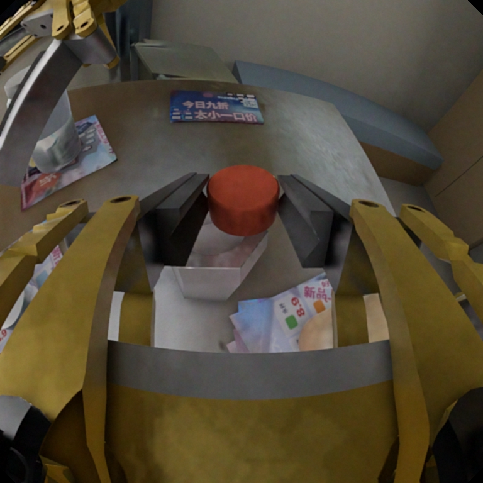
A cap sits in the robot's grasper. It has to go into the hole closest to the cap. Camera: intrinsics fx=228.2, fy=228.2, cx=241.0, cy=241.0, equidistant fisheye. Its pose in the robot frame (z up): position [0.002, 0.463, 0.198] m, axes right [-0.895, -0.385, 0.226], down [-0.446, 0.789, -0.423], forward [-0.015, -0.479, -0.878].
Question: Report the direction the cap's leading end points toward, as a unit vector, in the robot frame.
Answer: [-0.29, 0.10, -0.95]
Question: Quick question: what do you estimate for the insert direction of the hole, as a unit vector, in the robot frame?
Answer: [-0.33, 0.21, -0.92]
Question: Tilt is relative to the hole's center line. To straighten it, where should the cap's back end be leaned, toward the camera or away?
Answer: It should be leaned away from the camera.
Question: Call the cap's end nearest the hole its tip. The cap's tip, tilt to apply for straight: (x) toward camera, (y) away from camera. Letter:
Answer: x
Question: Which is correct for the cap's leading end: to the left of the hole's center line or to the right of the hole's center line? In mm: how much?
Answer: Right, 20 mm
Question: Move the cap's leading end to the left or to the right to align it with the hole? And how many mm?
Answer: Left, 20 mm
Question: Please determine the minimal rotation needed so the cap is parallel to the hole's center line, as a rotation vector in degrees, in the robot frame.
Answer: [6, 3, -2]
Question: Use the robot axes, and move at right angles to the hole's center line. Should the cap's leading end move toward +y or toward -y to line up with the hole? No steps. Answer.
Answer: +y
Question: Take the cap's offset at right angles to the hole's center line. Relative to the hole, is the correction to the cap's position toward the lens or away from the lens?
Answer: Away from the lens
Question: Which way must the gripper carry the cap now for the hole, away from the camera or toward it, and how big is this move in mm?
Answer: Away from the camera, 7 mm.
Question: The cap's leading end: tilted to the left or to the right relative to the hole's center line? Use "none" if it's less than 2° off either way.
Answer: none
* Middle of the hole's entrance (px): (213, 230)
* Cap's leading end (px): (243, 210)
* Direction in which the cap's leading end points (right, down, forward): [0.00, 0.61, 0.79]
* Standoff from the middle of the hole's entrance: 21 mm
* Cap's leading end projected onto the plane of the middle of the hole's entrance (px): (243, 235)
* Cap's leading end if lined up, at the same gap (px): (210, 205)
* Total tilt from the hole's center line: 7°
